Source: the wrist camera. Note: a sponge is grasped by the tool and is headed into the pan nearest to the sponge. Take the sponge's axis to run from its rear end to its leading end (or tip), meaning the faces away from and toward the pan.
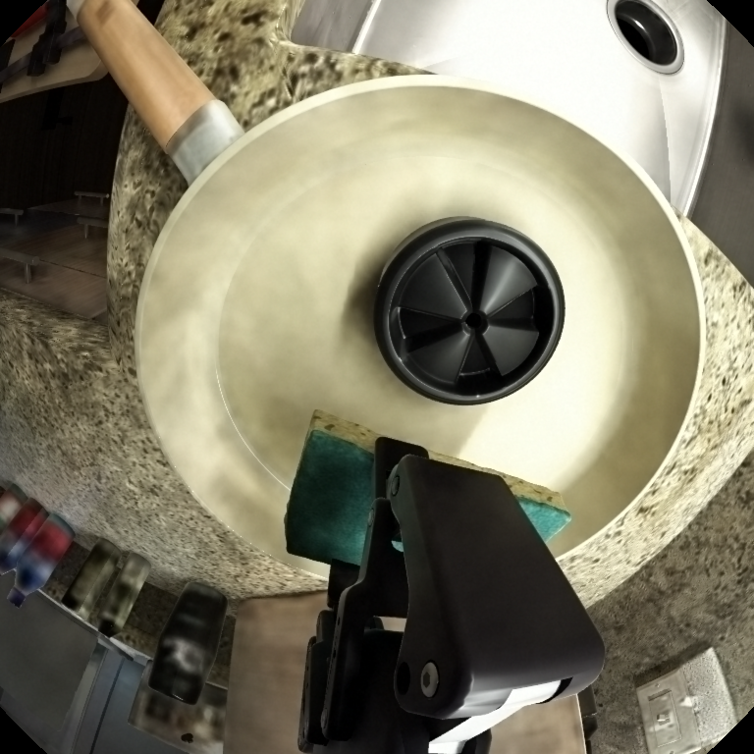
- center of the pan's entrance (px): (432, 452)
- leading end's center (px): (416, 509)
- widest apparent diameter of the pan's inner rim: 562 px
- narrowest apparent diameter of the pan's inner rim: 502 px
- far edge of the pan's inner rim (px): (434, 591)
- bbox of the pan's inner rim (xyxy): [140, 85, 700, 592]
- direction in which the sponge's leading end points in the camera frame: [0.13, -0.38, 0.92]
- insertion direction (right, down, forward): [0.07, -0.49, 0.87]
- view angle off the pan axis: 42°
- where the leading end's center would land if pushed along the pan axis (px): (416, 493)

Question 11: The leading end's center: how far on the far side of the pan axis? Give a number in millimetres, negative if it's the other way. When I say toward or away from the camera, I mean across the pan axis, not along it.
+26.9

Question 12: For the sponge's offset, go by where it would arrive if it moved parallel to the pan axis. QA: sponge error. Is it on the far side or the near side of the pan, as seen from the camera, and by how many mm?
Far side, 26.9 mm

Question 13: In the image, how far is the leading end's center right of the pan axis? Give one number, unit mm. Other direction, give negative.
-8.2

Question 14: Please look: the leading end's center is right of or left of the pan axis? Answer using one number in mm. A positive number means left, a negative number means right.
+8.2

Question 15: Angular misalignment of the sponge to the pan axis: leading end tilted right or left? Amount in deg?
right, 3°

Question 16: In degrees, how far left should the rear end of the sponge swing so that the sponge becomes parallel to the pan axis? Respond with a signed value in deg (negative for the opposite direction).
-3

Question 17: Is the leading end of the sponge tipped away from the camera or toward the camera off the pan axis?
away
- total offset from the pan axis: 28.2 mm
